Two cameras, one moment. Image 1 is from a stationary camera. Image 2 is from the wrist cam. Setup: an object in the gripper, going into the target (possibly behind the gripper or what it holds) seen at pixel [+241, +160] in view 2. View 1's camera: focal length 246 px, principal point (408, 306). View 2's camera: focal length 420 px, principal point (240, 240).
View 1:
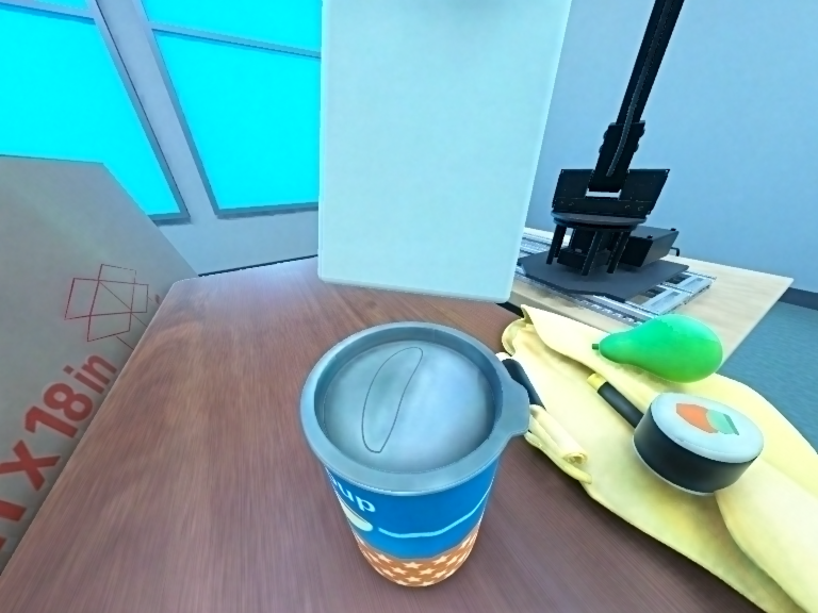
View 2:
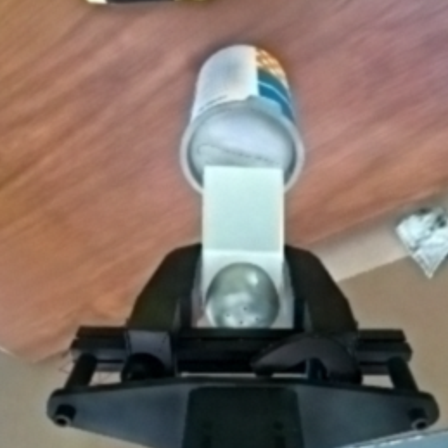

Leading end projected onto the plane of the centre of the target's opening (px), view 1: (417, 376)
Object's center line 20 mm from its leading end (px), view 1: (426, 173)
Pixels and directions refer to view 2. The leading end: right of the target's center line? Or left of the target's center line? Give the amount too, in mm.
0.4 mm right
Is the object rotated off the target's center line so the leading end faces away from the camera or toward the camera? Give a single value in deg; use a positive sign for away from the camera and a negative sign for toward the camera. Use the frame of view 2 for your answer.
7
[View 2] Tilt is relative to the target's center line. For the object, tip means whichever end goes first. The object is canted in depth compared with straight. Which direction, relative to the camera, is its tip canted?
Away from the camera
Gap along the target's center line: 38.3 mm
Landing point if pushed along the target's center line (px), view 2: (242, 155)
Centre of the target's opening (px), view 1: (408, 375)
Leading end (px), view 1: (416, 264)
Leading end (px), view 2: (241, 201)
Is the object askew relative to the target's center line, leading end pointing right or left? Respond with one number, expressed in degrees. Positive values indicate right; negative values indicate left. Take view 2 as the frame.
0
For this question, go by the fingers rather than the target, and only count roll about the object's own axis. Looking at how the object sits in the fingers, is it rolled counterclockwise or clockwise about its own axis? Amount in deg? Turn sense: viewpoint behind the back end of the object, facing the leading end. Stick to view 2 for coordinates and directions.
2 deg clockwise
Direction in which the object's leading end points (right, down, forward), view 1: [-0.09, 0.86, 0.49]
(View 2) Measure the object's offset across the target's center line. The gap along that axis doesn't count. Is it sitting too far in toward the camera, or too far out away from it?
Too far in toward the camera
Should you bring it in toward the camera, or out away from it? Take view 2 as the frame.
Out away from it
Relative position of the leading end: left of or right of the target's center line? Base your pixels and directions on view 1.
Right
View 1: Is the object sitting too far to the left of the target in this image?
No
